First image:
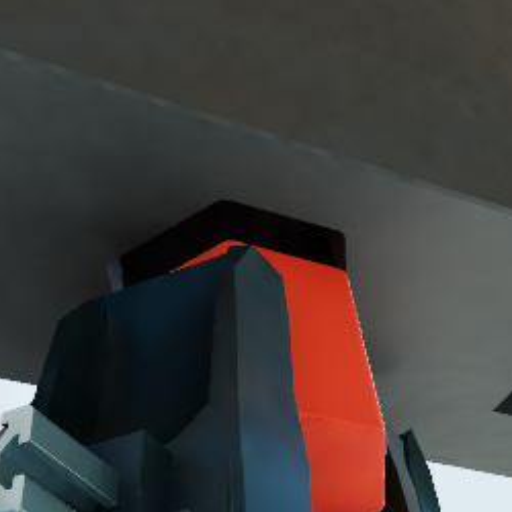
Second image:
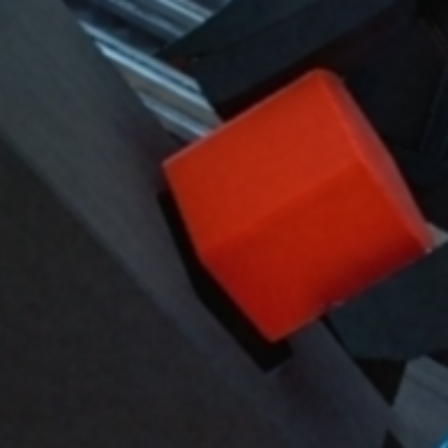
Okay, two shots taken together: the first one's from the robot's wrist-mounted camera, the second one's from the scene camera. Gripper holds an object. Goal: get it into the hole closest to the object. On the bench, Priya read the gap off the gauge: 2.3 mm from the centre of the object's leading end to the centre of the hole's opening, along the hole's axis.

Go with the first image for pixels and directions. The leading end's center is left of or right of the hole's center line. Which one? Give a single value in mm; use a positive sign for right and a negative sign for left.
0.1
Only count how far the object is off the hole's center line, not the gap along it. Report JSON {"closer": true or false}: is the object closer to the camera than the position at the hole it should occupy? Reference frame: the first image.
{"closer": false}
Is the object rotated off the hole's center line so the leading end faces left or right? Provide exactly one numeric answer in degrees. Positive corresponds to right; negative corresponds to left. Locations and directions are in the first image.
0
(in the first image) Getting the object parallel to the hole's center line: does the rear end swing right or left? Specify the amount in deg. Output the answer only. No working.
0°
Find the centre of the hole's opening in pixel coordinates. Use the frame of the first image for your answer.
(233, 295)
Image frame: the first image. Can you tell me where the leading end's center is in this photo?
(238, 329)
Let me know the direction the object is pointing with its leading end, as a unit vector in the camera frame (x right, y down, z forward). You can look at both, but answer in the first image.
[-0.14, -0.75, 0.65]
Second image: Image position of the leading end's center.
(230, 246)
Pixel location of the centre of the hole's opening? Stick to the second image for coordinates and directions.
(227, 278)
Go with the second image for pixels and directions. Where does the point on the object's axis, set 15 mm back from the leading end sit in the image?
(314, 196)
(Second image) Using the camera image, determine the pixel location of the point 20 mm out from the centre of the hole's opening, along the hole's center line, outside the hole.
(340, 209)
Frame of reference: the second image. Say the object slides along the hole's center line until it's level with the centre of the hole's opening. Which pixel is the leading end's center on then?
(217, 254)
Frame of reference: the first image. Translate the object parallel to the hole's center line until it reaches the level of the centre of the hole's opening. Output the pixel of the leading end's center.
(236, 316)
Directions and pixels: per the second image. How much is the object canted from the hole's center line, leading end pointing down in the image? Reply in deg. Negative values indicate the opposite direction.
0
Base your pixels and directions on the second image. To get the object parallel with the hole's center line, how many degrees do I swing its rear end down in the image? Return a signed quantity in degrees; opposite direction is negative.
0
